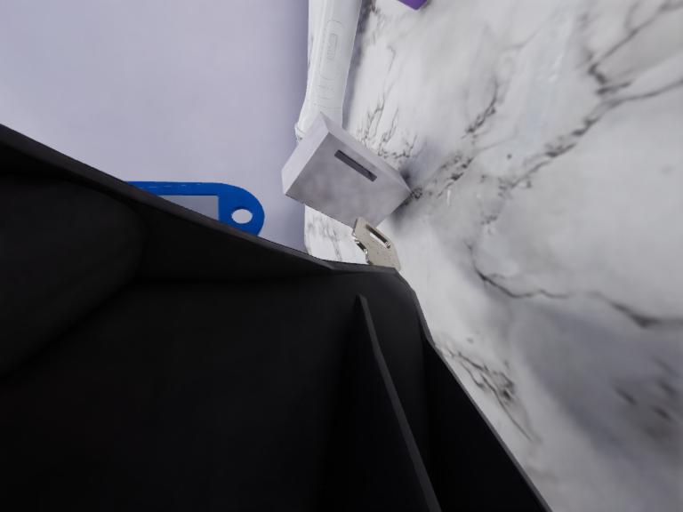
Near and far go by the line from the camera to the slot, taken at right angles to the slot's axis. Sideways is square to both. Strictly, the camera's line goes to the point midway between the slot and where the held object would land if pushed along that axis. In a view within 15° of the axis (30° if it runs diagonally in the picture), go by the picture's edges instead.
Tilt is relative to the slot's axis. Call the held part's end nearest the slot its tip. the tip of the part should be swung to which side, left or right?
left
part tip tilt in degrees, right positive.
9
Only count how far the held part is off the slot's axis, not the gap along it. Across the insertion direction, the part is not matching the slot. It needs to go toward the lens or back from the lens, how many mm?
Toward the lens, 11.3 mm.
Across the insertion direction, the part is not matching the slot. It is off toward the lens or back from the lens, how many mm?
Back from the lens, 11.3 mm.
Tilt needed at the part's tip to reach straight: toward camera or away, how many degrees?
Toward, 16°
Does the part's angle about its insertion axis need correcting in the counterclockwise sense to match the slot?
Yes.
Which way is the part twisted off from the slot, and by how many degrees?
Clockwise, 2°
